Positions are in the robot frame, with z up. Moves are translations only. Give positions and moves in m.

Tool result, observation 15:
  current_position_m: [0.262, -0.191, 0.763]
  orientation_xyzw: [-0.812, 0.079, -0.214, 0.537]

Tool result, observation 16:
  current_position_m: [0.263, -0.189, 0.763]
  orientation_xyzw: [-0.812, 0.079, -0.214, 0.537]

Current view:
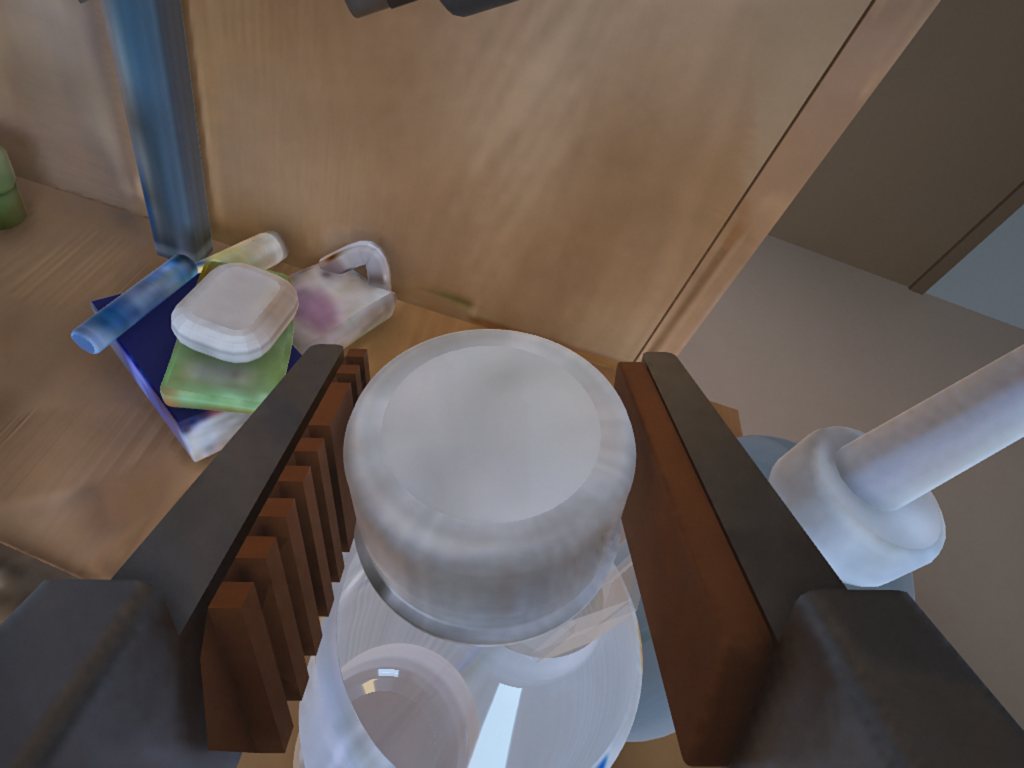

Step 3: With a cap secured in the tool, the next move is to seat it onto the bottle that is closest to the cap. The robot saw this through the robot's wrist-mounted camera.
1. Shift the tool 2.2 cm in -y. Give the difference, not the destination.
[0.000, -0.022, 0.000]
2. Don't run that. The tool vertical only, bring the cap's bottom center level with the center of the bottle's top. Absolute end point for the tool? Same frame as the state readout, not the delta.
[0.263, -0.189, 0.757]
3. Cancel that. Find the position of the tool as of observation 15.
[0.262, -0.191, 0.763]
